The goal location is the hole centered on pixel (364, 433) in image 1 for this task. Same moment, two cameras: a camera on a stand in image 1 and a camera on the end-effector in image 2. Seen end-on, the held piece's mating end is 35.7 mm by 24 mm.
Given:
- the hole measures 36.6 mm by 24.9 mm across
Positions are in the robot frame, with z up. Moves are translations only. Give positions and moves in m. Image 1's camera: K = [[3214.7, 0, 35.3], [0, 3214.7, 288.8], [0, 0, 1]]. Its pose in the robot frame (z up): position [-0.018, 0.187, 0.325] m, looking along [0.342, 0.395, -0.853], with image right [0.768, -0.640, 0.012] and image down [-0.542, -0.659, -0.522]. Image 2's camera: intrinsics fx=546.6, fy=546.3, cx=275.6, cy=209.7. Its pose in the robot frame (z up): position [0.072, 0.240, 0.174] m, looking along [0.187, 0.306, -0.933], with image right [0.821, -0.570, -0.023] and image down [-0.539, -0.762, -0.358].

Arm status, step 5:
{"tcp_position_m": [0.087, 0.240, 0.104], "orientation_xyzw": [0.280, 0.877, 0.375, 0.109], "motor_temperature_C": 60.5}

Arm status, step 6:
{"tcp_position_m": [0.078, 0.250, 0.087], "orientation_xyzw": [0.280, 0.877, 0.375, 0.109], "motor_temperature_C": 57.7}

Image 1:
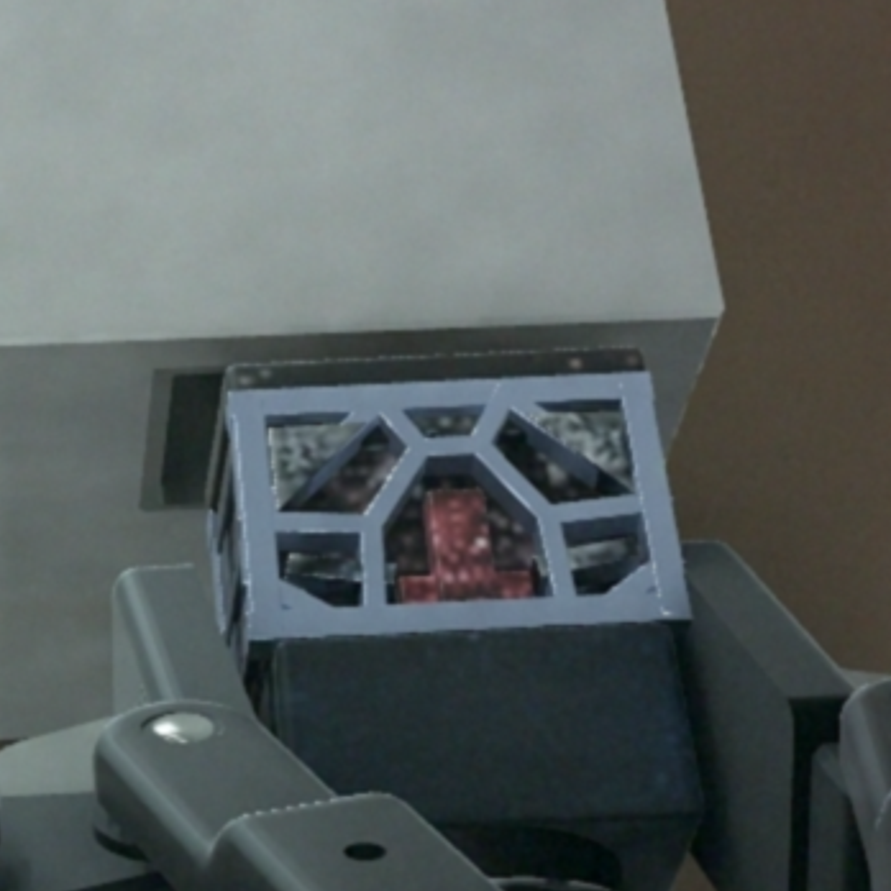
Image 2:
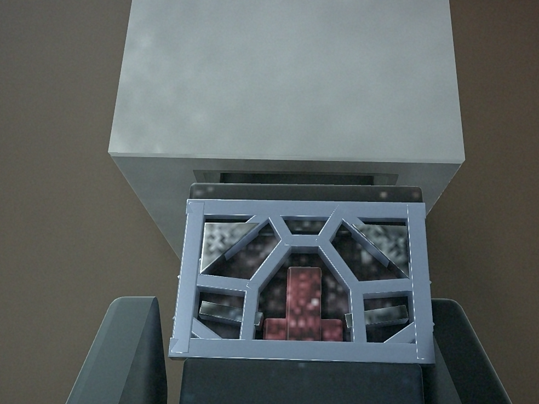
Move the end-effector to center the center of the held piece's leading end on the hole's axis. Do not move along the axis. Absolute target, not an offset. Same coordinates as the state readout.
[0.077, 0.251, 0.064]
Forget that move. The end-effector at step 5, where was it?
[0.087, 0.240, 0.104]
